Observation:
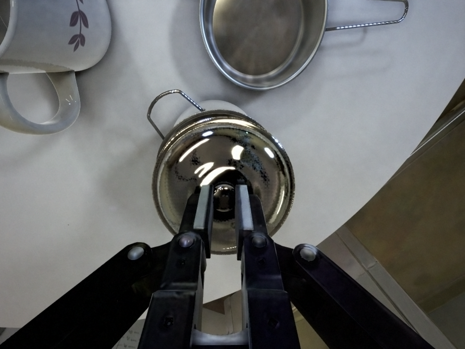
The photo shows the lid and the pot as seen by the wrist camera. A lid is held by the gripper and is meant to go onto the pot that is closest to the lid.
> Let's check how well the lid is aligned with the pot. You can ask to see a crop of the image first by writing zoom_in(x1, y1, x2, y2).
zoom_in(130, 110, 340, 320)
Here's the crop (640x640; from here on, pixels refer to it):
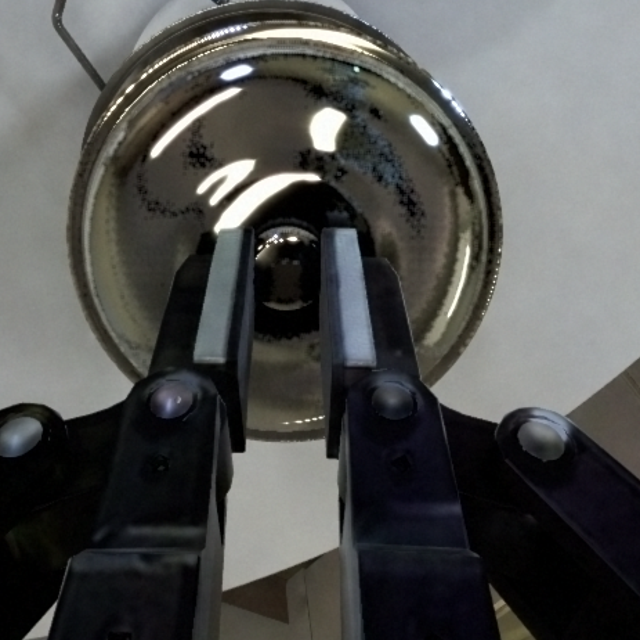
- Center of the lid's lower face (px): (287, 245)
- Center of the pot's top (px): (273, 189)
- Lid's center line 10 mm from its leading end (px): (286, 259)
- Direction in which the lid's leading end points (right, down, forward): [-0.03, -0.21, 0.98]
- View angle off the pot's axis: 27°
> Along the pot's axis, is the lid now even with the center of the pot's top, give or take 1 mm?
No
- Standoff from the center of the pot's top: 26.7 mm
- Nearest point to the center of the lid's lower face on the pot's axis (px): (282, 245)
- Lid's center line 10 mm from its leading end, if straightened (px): (291, 271)
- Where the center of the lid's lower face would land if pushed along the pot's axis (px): (277, 190)
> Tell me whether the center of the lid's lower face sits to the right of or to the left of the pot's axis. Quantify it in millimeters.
1.0 mm right
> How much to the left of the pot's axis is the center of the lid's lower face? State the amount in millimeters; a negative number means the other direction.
-1.0
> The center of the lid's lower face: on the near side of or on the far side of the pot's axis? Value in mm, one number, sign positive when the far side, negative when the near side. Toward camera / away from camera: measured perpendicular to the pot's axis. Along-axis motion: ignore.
0.3
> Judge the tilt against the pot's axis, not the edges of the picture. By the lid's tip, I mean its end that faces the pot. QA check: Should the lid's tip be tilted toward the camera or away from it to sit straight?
The tip should be tilted 17° toward the camera.
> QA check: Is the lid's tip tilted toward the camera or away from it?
The tip is tilted 17° away from the camera.
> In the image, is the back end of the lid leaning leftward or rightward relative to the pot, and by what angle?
Leftward, 3°
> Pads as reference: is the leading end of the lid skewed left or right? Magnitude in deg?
0°
